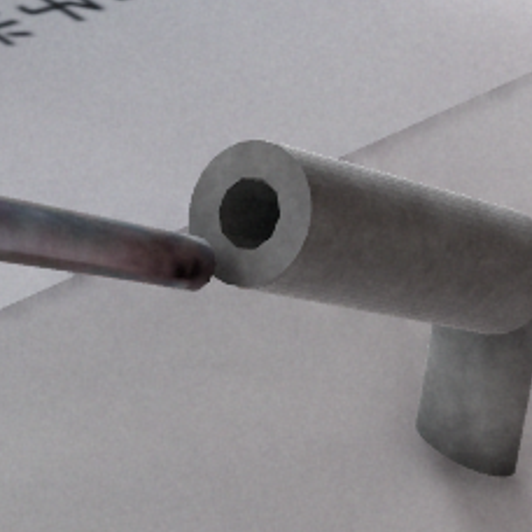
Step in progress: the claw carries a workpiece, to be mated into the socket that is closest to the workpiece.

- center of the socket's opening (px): [249, 213]
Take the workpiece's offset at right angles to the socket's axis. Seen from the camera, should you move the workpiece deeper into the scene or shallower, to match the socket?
Shallower
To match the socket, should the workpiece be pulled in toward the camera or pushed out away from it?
Pulled in
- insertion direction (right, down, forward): [0.49, 0.14, 0.86]
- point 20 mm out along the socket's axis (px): [105, 179]
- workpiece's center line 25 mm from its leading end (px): [7, 230]
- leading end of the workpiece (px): [194, 264]
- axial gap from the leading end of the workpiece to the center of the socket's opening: 1.6 mm
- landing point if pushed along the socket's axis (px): [204, 266]
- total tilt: 1°
